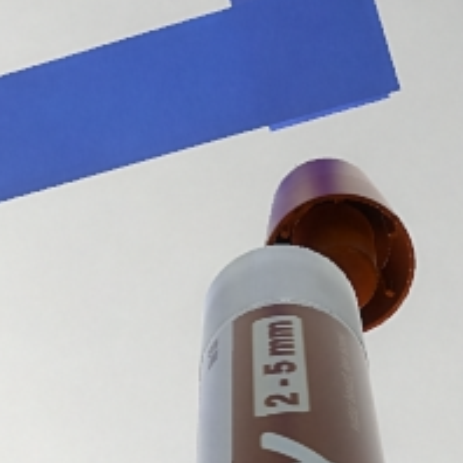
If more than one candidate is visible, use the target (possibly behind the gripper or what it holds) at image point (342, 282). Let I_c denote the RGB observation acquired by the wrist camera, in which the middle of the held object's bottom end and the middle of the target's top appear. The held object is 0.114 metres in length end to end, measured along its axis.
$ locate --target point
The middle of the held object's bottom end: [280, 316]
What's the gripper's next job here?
Move the held object 7.8 mm right and 2.5 mm away from the camera. Then push it straight on.
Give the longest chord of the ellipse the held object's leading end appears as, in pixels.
156 px
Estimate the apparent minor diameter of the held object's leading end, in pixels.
143 px
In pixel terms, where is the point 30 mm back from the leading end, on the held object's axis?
[288, 437]
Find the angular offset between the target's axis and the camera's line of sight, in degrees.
22°
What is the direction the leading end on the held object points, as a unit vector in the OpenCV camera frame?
[0.01, -0.44, 0.90]
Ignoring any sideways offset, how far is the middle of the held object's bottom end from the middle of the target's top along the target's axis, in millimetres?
13.2 mm
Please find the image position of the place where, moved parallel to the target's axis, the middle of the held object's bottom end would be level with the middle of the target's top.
[275, 275]
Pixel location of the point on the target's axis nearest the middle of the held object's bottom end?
[351, 324]
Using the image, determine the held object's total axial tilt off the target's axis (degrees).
1°
